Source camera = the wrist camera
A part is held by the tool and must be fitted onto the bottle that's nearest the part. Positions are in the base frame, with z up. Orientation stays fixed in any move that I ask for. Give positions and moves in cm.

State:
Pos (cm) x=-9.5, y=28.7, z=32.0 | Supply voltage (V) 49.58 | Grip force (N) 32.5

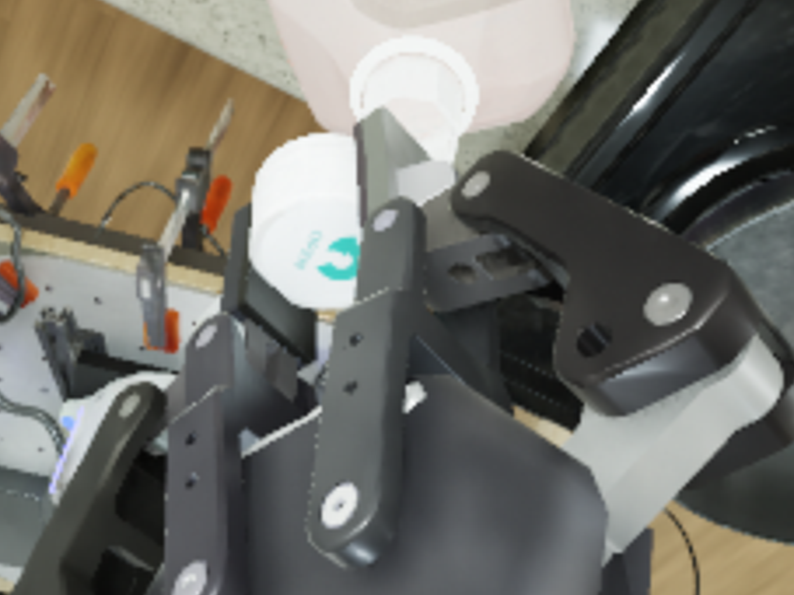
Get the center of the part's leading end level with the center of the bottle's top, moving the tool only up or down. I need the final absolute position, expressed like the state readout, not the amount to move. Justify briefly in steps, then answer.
Now at x=-9.5, y=28.7, z=32.0
Move by x=0.0, y=0.0, z=-2.5
x: -9.5 + 0.0 = -9.5
y: 28.7 + 0.0 = 28.7
z: 32.0 - 2.5 = 29.5
Answer: x=-9.5, y=28.7, z=29.5

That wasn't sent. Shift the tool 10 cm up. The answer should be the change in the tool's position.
x=0.0, y=0.0, z=10.0

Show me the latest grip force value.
32.5 N
